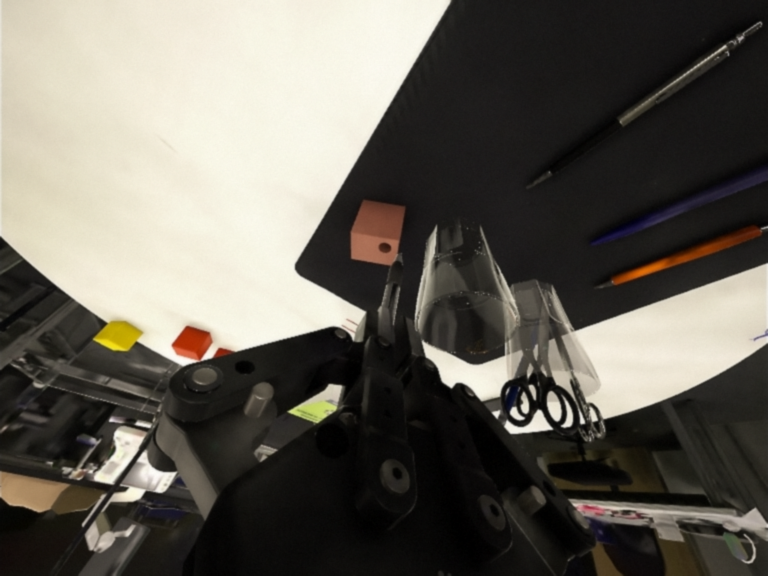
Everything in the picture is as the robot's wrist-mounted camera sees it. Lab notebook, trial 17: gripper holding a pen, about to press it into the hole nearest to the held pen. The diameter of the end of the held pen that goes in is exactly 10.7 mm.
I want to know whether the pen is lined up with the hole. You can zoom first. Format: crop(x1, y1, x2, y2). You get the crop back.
crop(360, 200, 460, 300)
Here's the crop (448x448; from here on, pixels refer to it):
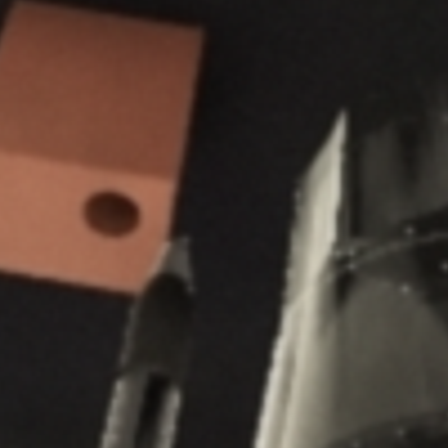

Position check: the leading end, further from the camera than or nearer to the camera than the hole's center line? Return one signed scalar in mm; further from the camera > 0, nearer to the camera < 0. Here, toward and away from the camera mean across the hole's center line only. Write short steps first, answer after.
Leading end at [177, 244], hole at [111, 214]
Gap along the axis ≈ 24.7 mm
Pushed straight in, it lands at [192, 160]
Its miss has a component of 69.5 px nearer to the camera
Scale that way ≈ 3.94 px/mm
Offset = 69.5 / 3.94 = 17.6 mm
Answer: -17.6

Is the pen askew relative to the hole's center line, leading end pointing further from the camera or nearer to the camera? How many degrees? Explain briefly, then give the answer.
If it were straight, the pen would be seen about 42° from end-on
It's seen about 36° from end-on
Its back end leans 42 - 36 = 6° nearer to the camera, so its leading end points further from the camera
Answer: Further, 6 deg

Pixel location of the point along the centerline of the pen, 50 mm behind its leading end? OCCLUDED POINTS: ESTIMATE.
[138, 439]

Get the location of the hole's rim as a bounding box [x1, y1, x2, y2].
[82, 191, 140, 236]

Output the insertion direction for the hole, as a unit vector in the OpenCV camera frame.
[0.16, -0.74, 0.65]

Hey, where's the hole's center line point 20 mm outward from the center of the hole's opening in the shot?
[95, 280]

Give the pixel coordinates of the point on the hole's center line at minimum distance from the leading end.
[91, 297]
